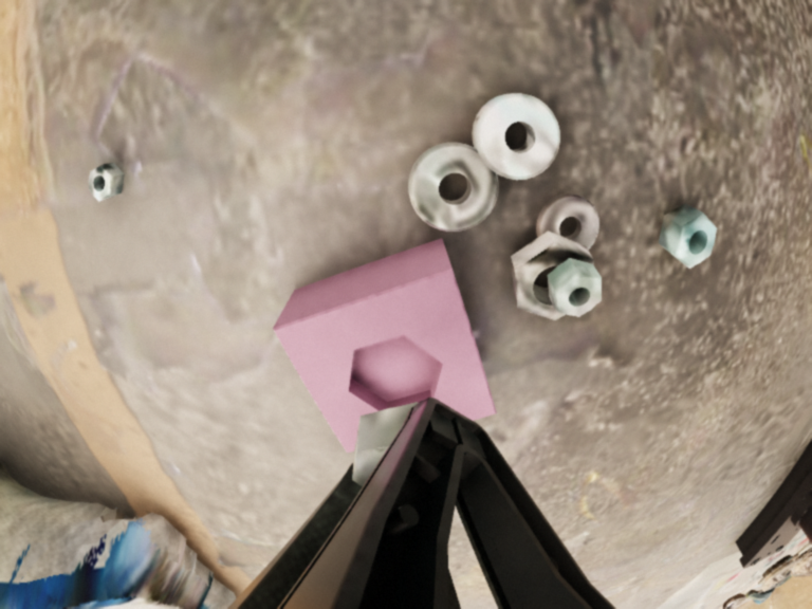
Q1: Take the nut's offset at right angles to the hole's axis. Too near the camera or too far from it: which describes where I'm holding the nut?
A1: Too near the camera.
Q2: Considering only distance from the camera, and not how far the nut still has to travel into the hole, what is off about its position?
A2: It is too close to the camera
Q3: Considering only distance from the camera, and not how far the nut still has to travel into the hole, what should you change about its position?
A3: Move it farther from the camera
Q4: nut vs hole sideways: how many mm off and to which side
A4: 2 mm, right
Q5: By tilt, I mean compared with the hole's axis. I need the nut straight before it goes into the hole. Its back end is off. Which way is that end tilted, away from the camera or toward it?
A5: Away from the camera.
